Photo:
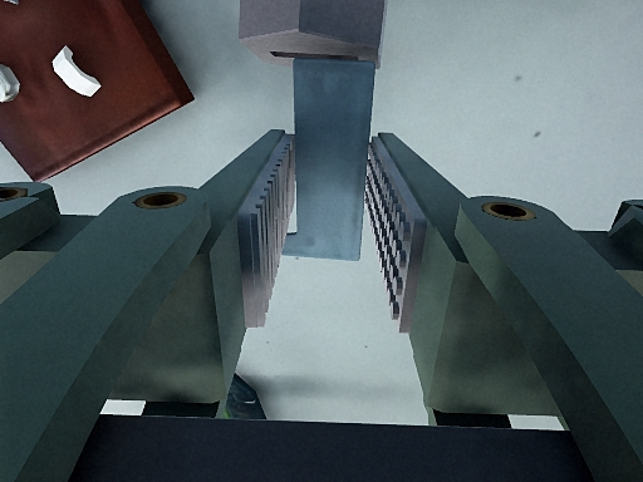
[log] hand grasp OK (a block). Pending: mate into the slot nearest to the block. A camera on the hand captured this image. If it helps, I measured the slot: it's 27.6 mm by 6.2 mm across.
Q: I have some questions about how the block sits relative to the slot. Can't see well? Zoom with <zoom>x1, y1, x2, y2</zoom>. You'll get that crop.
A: <zoom>130, 0, 520, 390</zoom>
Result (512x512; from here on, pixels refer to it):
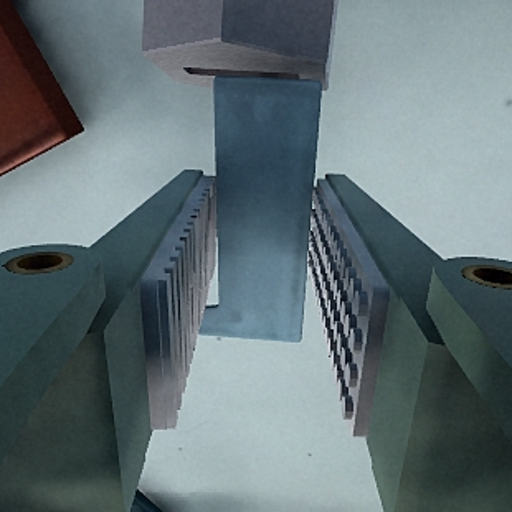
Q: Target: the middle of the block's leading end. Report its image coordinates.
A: [268, 76]
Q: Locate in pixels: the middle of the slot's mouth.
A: [241, 74]
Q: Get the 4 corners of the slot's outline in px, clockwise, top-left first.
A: [181, 67], [298, 73], [300, 80], [188, 74]
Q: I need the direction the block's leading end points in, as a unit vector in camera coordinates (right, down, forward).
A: [0.06, -0.86, -0.50]
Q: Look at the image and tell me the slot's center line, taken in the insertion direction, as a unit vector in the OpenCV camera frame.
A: [0.09, -0.97, -0.21]
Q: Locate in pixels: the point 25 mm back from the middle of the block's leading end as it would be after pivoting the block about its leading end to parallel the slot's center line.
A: [256, 198]
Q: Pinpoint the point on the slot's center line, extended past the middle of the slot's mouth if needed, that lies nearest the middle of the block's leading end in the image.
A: [240, 90]
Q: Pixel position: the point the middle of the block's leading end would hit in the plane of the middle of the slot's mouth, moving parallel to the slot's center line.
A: [269, 57]
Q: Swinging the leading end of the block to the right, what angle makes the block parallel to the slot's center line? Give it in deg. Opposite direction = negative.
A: 2
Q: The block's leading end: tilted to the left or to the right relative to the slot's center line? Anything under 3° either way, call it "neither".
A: neither
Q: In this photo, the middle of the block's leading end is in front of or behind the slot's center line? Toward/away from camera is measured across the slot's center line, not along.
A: In front
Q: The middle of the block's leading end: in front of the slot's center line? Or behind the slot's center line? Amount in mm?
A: 15 mm in front
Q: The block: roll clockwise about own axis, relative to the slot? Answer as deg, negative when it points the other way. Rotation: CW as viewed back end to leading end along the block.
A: 6
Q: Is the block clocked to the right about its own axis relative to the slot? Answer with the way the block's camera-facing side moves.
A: Yes
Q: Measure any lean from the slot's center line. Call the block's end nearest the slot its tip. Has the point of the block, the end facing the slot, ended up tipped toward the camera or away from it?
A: Toward the camera
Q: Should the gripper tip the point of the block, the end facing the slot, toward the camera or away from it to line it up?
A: Away from it
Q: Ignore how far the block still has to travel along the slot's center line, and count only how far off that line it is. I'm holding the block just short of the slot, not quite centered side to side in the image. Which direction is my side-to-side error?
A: Rightward.
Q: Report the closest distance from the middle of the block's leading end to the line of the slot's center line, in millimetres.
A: 16
